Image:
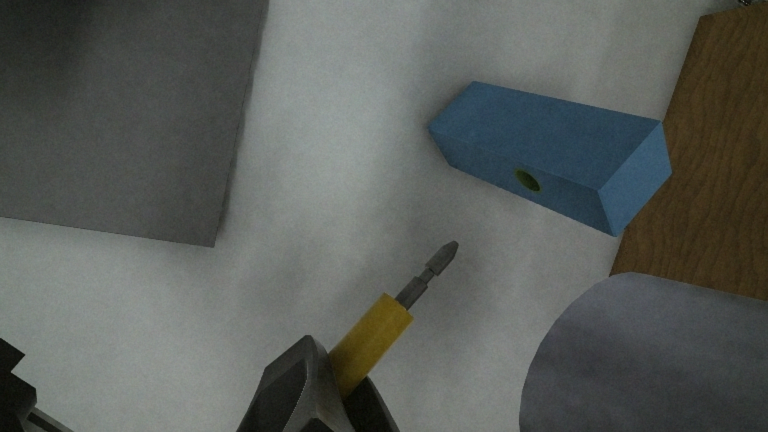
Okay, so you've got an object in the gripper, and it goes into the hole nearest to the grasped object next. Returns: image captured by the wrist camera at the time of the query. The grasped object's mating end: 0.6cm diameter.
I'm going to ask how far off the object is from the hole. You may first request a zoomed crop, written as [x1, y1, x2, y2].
[370, 120, 600, 350]
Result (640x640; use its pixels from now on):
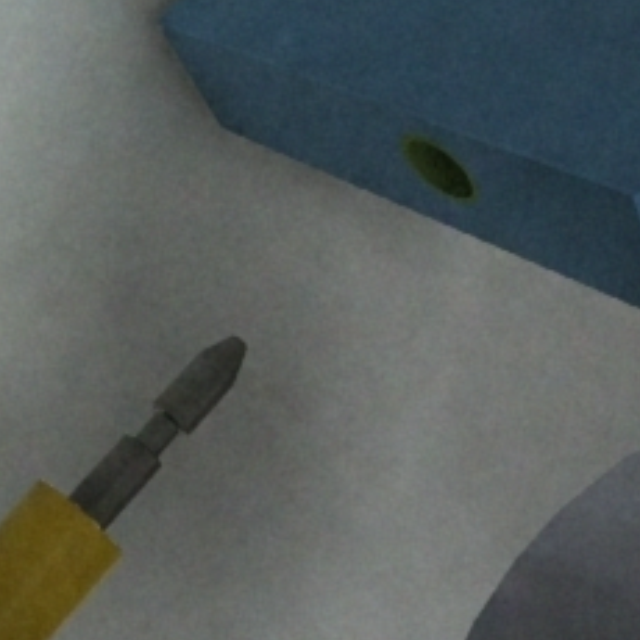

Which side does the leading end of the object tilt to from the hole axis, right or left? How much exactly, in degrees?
1.2° left

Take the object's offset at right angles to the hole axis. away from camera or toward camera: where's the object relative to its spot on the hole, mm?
away from camera, 5.8 mm

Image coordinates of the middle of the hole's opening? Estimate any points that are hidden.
(439, 169)

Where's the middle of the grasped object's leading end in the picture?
(240, 340)

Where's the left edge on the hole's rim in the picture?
(408, 142)

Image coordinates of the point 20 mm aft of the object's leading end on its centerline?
(134, 459)

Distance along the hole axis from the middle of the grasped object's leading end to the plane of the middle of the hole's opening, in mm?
31.5 mm

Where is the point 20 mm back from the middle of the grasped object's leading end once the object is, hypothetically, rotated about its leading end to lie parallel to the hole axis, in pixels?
(131, 458)

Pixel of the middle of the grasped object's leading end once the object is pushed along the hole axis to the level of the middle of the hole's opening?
(405, 164)
